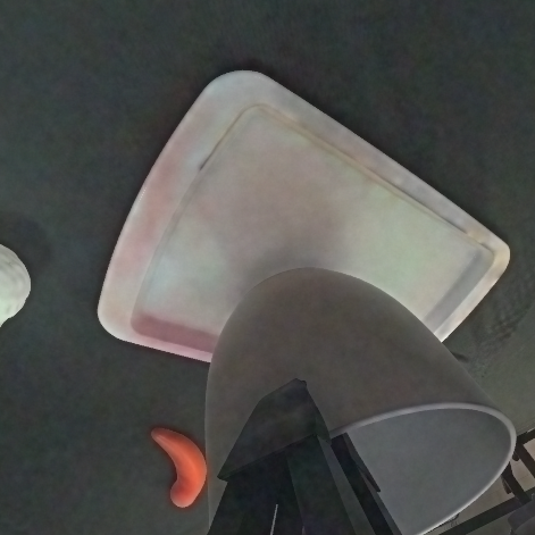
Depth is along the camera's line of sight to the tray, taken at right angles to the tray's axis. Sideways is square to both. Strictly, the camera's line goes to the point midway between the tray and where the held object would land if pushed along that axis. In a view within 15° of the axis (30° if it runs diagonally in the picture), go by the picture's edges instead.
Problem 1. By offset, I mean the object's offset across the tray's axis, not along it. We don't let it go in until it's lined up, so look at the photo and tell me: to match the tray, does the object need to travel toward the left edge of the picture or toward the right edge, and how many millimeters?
Toward the right edge, 26.0 mm

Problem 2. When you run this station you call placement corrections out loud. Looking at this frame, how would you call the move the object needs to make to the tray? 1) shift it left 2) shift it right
2

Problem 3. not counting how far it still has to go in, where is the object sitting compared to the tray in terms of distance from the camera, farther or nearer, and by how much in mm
farther, 5.6 mm

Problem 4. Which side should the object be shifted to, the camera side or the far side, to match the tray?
The camera side, 5.6 mm.
